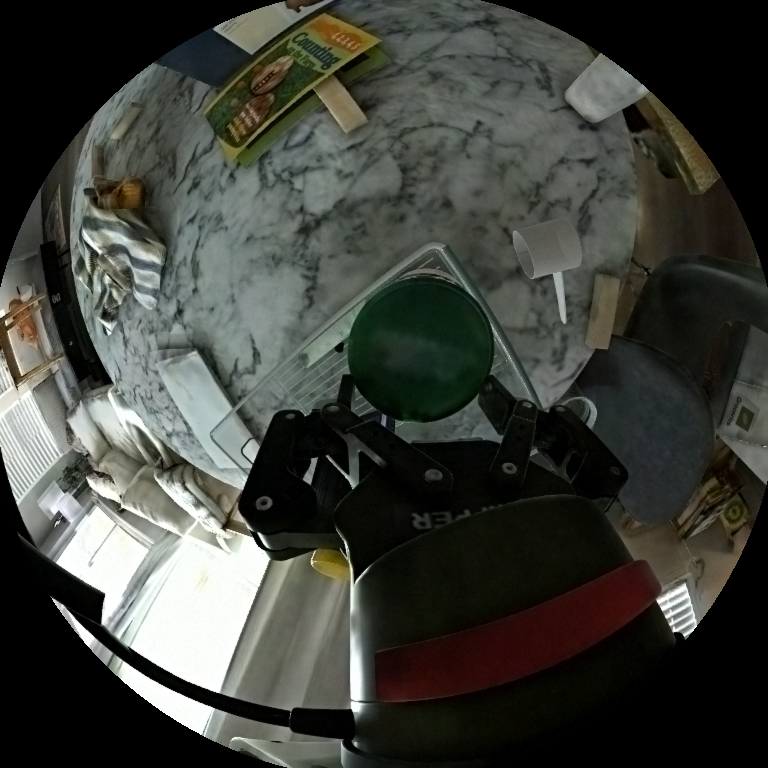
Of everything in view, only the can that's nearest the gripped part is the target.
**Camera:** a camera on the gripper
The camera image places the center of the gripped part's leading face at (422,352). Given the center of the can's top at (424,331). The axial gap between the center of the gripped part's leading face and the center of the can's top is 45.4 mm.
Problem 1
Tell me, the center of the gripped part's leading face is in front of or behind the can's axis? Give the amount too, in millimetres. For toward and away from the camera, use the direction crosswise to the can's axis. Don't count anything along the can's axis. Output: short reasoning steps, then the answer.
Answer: Leading end at (422,352), can at (424,331)
Gap along the axis ≈ 45.4 mm
Pushed straight on, it lands at (425,329)
Its miss has a component of 2.2 px toward the viewer
Scale that way ≈ 1.28 px/mm
Offset = 2.2 / 1.28 = 1.7 mm
=> 1.7 mm in front
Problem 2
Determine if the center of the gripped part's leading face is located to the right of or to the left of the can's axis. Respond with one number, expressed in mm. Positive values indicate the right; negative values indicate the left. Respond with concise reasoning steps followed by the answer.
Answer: Leading end at (422,352), can at (424,331)
Gap along the axis ≈ 45.4 mm
Pushed straight on, it lands at (425,329)
Its miss has a component of 0.3 px to the right
Scale that way ≈ 1.35 px/mm
Offset = 0.3 / 1.35 = 0.2 mm
=> 0.2
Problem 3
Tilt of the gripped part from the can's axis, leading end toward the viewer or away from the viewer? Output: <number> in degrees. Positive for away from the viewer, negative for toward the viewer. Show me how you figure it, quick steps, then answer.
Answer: Leading end at (422,352)
10 mm back along its center line: (425,357)
If it were straight, that would be at (421,359)
The difference has a component of 2.4 px toward the viewer
At about 1.66 px/mm, that's 2.4 / 1.66 = 1.4 mm
Its back end leans asin(1.4 / 10) = 8° that way, so its leading end points away from the viewer
=> 8
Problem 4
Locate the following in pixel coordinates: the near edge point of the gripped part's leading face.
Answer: (428,277)
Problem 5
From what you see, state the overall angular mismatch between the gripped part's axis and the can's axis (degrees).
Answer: 15
